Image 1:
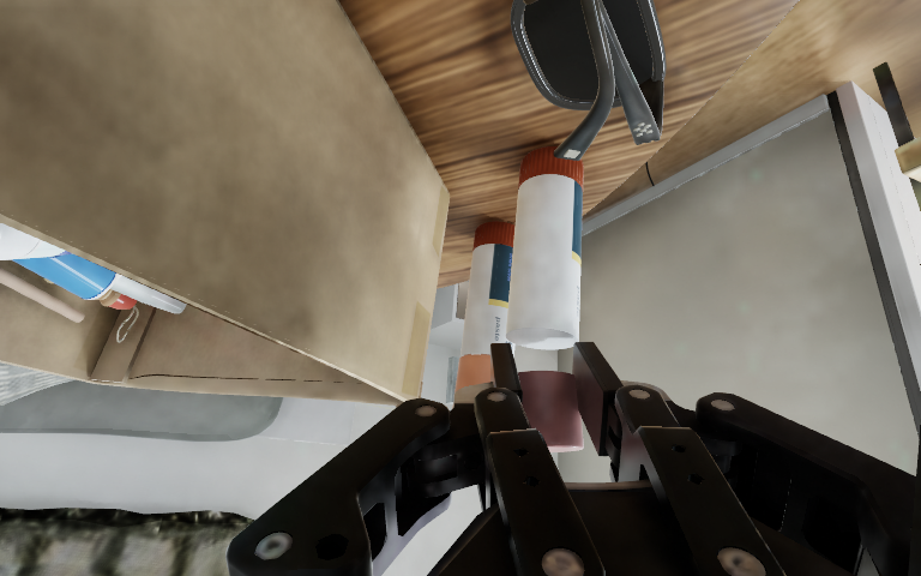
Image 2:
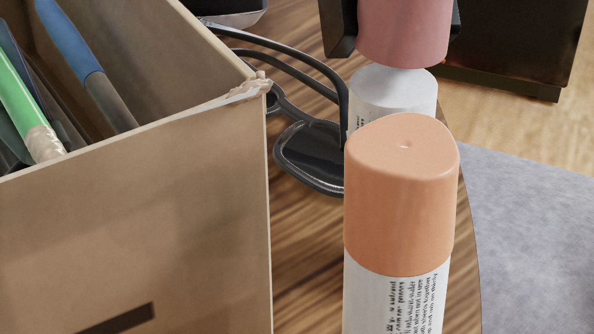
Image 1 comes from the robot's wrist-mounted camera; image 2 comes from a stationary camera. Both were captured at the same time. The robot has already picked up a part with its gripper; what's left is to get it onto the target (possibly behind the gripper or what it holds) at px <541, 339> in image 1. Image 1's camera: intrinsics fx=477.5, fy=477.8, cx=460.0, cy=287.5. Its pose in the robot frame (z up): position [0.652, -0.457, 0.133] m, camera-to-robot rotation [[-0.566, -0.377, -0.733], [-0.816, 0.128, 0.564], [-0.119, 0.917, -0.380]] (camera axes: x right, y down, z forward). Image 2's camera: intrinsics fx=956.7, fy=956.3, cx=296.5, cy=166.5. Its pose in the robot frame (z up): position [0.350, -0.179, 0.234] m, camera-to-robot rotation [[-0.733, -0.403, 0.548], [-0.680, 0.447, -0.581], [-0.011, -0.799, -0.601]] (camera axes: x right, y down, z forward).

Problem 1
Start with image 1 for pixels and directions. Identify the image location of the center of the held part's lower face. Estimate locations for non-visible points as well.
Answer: [539, 379]

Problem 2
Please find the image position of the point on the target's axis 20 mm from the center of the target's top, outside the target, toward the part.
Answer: [538, 393]

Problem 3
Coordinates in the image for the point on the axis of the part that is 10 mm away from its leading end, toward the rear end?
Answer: [540, 407]

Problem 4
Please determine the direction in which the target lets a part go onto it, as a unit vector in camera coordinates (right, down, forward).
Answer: [0.12, -0.92, 0.38]

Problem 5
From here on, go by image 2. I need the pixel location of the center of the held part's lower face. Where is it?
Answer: [399, 46]

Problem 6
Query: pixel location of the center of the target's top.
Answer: [393, 83]

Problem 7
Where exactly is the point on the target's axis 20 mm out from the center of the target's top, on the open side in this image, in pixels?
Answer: [396, 24]

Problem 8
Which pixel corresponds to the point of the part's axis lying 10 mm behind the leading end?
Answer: [404, 15]

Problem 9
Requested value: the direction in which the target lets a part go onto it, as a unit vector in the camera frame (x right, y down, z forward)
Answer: [0.01, 0.80, 0.60]

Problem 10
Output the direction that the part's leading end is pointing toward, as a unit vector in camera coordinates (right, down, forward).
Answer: [-0.08, 0.82, 0.57]

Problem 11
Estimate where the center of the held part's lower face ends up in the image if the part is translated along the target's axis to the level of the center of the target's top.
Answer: [397, 87]

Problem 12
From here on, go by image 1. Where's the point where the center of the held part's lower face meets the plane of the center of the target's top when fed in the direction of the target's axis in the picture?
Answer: [541, 341]

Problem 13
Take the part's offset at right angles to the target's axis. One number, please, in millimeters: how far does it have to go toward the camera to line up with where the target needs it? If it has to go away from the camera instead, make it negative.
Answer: +2.6 mm

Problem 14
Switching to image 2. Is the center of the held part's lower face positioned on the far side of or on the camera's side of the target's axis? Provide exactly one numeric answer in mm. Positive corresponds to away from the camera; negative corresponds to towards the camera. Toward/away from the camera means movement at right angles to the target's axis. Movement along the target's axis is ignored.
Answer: -2.3

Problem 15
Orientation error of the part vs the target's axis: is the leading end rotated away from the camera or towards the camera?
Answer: Towards

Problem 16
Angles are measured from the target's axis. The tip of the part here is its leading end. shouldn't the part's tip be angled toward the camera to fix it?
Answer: no
